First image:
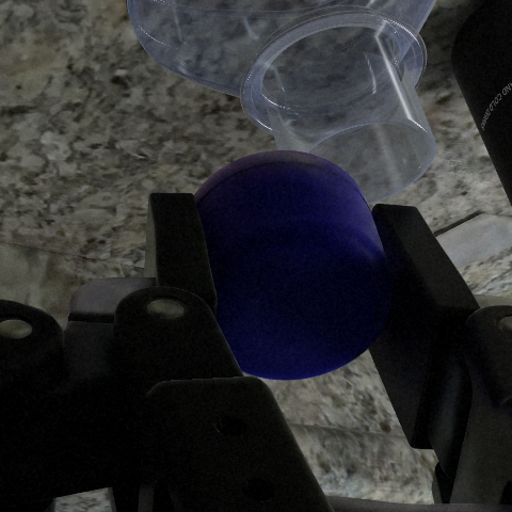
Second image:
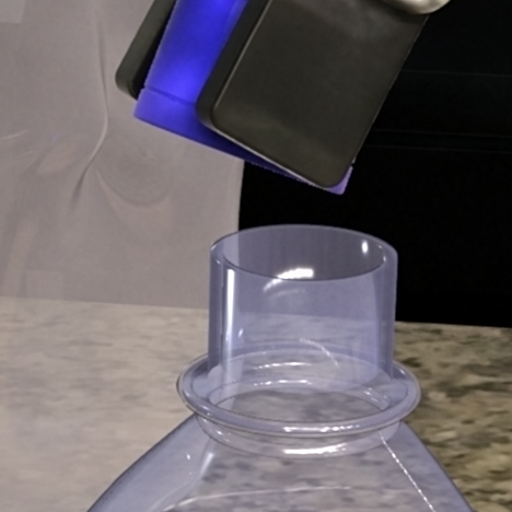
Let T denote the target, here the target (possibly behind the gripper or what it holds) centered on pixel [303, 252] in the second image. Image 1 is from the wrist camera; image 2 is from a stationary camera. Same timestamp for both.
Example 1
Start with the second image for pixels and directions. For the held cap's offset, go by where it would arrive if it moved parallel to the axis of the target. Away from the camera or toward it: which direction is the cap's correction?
Toward the camera.
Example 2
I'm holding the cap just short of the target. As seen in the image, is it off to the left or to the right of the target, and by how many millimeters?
To the left, 9.5 mm
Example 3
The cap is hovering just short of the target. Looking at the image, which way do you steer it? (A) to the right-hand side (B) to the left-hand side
A
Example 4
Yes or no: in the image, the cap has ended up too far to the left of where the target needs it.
Yes
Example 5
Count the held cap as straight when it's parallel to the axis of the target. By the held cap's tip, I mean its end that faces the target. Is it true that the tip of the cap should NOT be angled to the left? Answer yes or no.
yes
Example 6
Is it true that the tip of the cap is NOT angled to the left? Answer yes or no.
no
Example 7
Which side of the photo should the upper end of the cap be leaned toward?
The left.
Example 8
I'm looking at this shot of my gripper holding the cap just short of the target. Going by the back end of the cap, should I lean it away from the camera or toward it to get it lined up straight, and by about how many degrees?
Toward the camera, 16°
